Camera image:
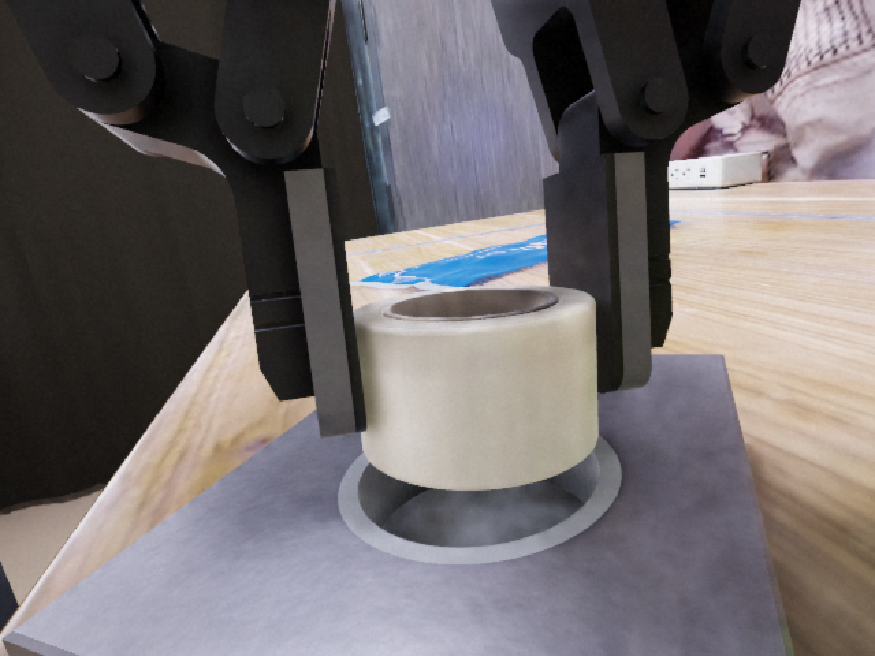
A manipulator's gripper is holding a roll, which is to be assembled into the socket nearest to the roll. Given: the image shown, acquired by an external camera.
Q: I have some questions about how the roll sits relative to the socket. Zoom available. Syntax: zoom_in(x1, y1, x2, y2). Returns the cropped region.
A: zoom_in(280, 216, 720, 656)
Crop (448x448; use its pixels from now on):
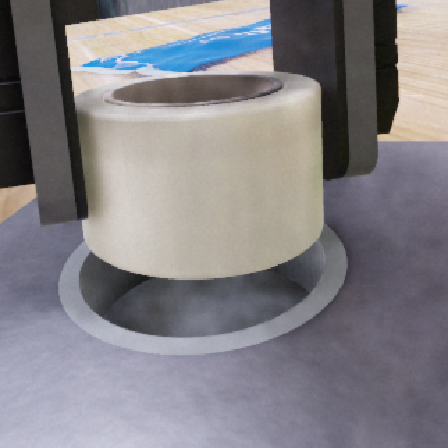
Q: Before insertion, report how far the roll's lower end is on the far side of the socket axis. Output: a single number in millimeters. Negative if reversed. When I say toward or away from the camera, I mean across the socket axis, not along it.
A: 1
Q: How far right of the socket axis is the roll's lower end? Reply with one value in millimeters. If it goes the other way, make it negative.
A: 1
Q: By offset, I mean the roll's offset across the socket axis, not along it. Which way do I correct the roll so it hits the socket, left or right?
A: left
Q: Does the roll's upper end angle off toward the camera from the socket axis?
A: No
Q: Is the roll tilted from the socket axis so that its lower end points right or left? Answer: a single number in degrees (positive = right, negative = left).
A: -3
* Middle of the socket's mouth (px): (199, 256)
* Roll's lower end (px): (201, 221)
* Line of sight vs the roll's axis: 67°
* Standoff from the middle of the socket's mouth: 6 mm
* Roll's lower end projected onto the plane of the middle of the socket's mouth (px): (205, 251)
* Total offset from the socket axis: 2 mm
